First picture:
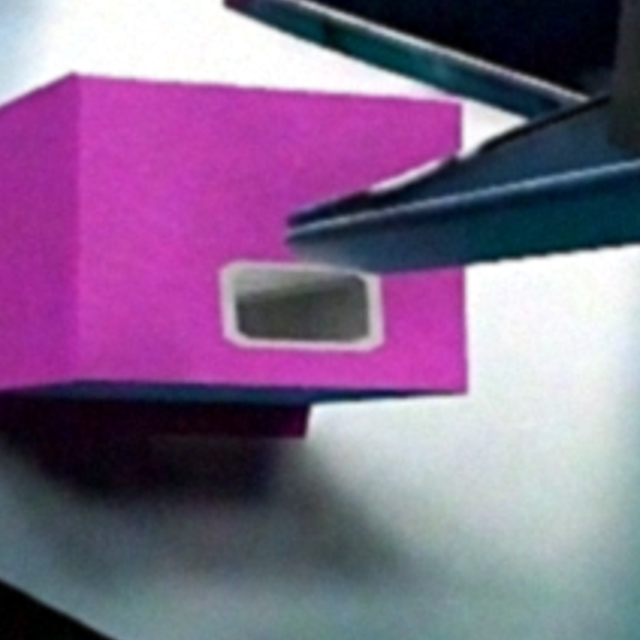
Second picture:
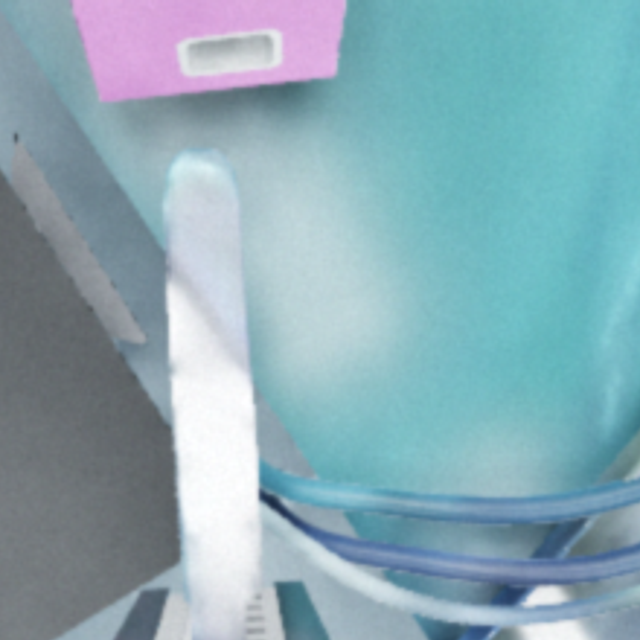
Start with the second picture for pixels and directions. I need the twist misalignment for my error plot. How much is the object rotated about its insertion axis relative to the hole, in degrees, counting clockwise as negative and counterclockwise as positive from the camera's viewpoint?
-10°

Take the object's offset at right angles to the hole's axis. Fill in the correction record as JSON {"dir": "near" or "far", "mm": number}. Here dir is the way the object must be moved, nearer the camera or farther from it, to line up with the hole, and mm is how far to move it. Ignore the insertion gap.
{"dir": "far", "mm": 3}

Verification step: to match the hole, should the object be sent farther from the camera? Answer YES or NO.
YES

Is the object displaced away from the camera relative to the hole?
No

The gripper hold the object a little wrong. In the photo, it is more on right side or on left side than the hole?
Left side

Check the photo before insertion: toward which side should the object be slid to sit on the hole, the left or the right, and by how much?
The right, 5 mm

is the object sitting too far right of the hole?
no
